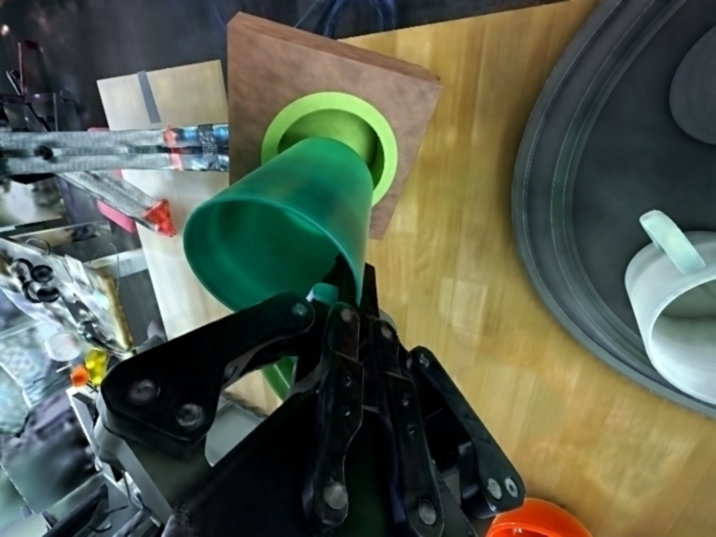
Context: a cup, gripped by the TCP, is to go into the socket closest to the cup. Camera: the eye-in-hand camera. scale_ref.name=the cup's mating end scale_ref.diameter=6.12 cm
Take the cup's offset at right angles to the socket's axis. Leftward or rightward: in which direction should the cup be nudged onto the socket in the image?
Rightward
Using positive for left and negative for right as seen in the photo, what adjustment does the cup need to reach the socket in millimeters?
-4 mm
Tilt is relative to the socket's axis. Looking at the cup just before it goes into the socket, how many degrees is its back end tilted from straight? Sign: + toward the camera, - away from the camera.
+4°
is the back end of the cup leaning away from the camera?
no
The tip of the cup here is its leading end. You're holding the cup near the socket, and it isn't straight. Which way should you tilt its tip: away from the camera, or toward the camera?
toward
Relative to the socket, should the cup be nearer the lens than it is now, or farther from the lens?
Nearer
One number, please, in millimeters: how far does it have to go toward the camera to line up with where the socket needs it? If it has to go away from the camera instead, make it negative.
+5 mm
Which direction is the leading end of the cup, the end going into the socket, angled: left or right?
right
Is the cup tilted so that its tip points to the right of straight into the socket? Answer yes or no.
yes
